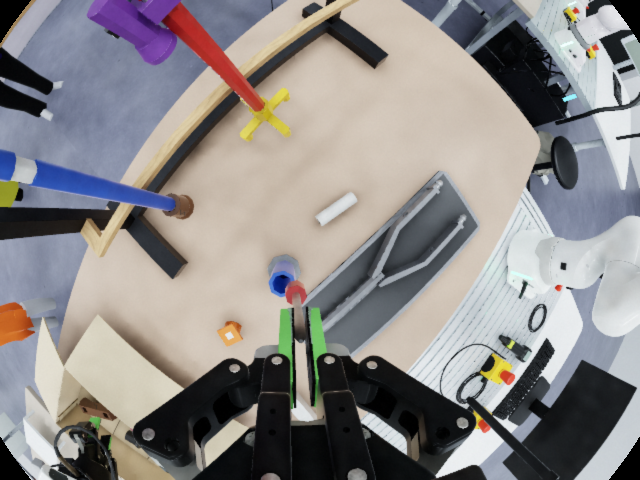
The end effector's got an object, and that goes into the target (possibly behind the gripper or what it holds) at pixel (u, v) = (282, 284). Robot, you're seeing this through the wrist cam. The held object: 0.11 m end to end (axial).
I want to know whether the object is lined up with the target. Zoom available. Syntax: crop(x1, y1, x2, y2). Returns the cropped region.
crop(250, 230, 350, 330)
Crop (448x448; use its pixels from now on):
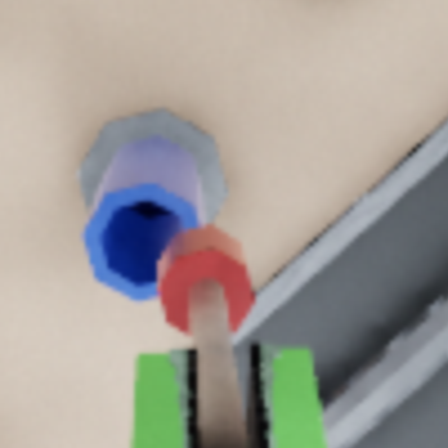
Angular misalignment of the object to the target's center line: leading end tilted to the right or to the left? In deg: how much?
left, 0.5°
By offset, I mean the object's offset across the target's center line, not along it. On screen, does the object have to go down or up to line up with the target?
Down
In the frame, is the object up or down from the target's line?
It's up from the line in the frame.
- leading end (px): (203, 267)
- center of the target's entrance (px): (144, 243)
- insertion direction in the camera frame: [-0.11, -0.08, 0.99]
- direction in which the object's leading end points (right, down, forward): [-0.12, -0.07, 0.99]
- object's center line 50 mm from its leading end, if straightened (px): (209, 344)
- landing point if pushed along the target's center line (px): (200, 214)
